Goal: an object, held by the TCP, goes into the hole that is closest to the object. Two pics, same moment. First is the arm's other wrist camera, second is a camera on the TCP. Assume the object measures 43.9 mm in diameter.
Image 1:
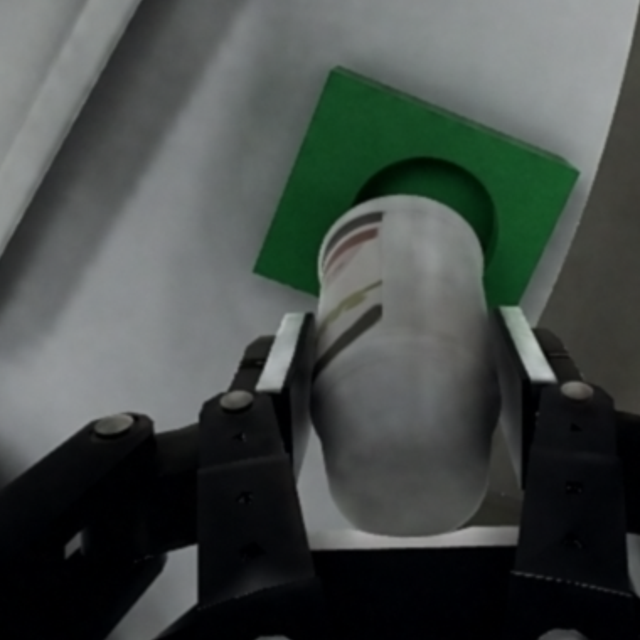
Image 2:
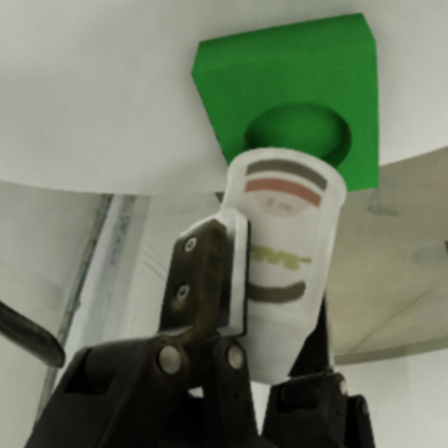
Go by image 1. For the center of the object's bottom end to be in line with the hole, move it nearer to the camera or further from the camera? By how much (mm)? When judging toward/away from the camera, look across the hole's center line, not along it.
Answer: 1.3 mm nearer
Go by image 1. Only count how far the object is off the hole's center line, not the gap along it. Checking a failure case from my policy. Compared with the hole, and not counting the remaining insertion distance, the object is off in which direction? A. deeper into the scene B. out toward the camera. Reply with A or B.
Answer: A
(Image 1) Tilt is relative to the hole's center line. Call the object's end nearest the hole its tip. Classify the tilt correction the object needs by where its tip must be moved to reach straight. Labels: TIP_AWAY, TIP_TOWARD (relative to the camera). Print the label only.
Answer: TIP_AWAY
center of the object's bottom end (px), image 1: (400, 263)
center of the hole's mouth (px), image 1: (422, 231)
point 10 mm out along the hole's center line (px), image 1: (424, 241)
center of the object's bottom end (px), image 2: (287, 182)
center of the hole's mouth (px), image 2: (297, 145)
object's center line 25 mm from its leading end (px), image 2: (272, 244)
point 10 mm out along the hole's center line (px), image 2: (298, 162)
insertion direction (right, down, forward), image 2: [0.05, -0.69, 0.72]
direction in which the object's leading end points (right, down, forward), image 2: [0.26, -0.78, 0.57]
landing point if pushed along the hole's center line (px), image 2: (285, 137)
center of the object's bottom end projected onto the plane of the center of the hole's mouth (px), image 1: (400, 236)
